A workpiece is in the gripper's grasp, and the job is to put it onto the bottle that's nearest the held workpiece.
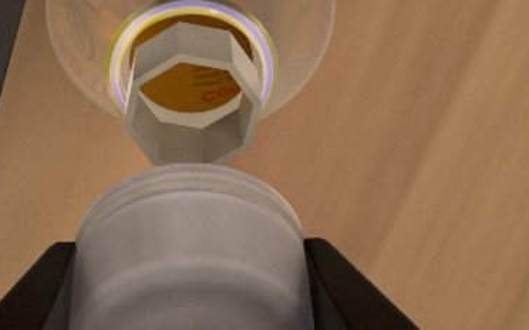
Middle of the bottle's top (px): (192, 115)
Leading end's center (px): (189, 253)
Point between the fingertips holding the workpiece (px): (189, 278)
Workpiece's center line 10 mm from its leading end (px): (191, 315)
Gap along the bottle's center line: 37 mm
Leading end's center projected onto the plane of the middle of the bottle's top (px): (187, 104)
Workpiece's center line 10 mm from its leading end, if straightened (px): (190, 309)

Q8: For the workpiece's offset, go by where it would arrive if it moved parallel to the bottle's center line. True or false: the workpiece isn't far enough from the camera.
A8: True

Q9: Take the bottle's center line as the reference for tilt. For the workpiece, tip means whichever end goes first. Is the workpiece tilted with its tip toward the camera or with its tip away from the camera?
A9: It's tilted 5° with its tip toward the camera.

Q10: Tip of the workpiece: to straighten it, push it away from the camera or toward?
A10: Away
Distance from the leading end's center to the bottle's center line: 2 mm
